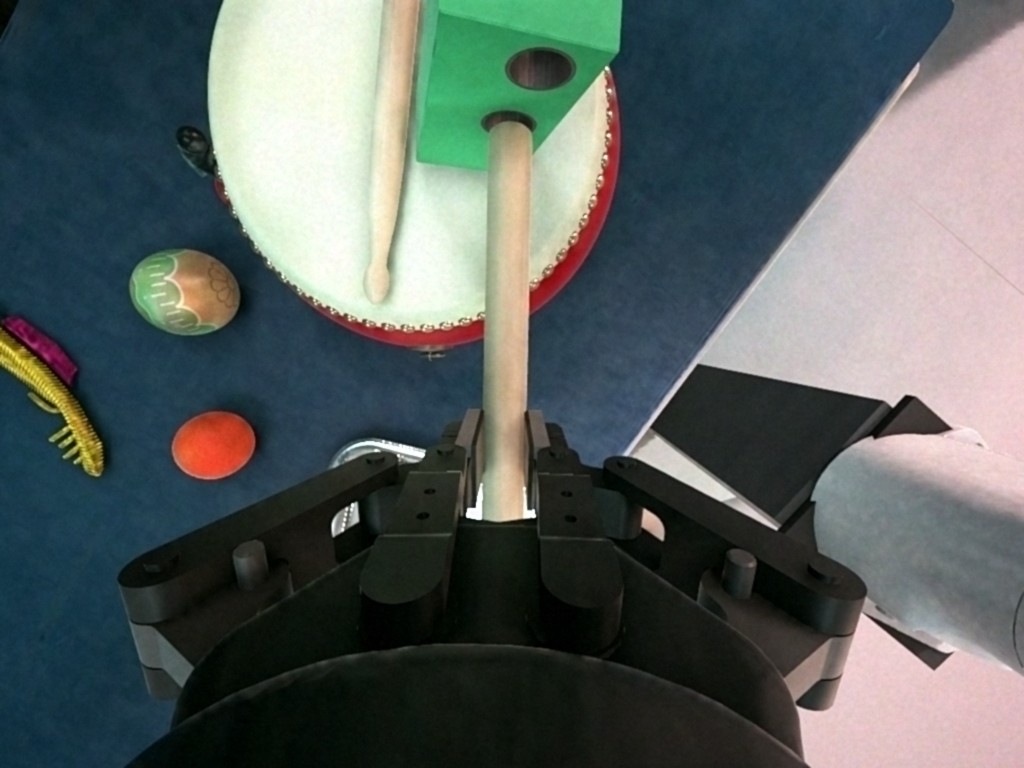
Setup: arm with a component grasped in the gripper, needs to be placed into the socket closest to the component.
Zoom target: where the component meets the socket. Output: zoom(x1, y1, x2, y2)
zoom(390, 30, 610, 250)
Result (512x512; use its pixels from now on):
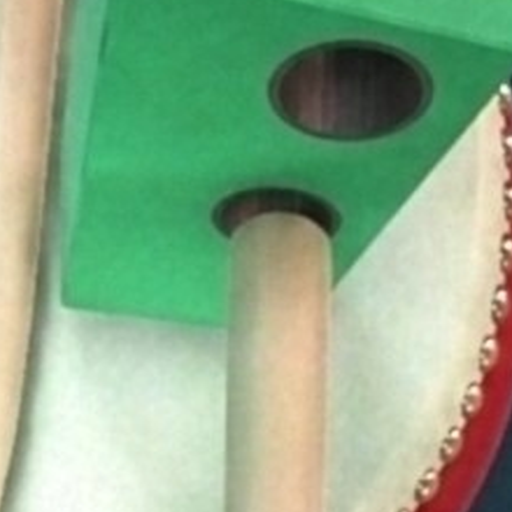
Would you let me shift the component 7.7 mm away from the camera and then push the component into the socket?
Not yet. Swing the component's rear end 6 degrees away from the camera, pivoting on its leading end. Then make that move, and push it straight in.
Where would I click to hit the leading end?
(280, 232)
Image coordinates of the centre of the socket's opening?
(276, 220)
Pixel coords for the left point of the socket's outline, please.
(219, 218)
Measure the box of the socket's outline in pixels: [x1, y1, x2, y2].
[219, 191, 333, 246]
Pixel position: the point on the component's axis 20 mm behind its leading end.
(277, 358)
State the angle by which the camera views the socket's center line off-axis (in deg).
66
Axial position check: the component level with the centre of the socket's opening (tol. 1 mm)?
no
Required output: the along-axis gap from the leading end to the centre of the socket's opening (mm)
5.2
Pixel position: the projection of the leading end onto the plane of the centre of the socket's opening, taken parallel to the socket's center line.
(281, 197)
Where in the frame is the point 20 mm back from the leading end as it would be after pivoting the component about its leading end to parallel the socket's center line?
(277, 363)
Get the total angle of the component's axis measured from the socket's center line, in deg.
6
